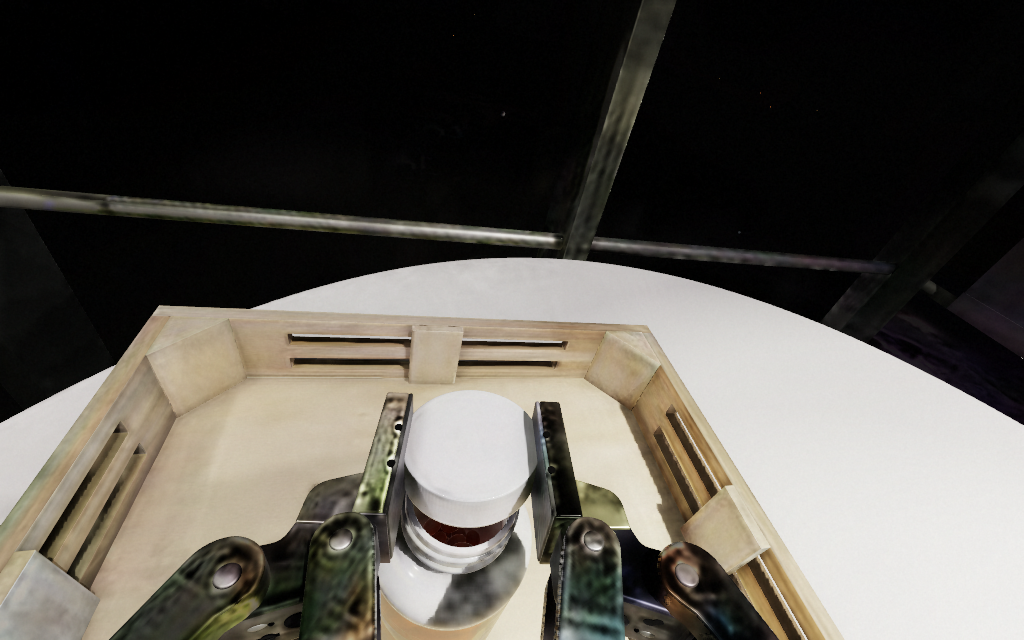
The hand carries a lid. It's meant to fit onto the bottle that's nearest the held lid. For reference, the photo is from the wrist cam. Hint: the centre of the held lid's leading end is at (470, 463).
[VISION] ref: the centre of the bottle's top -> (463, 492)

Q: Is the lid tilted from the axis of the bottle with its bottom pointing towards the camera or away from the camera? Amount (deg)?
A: towards, 6°
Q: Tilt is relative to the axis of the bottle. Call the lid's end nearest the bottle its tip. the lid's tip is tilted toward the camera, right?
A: yes
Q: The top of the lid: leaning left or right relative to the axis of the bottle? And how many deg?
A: left, 6°
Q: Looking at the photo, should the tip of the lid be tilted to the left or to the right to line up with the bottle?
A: To the left.
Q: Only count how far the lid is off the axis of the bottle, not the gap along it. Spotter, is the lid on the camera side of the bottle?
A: No
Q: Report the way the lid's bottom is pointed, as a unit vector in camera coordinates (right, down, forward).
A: [-0.11, 0.83, 0.54]
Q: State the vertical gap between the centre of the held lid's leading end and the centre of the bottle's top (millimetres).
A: 10.6 mm
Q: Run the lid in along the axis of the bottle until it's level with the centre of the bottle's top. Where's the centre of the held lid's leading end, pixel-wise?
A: (465, 481)
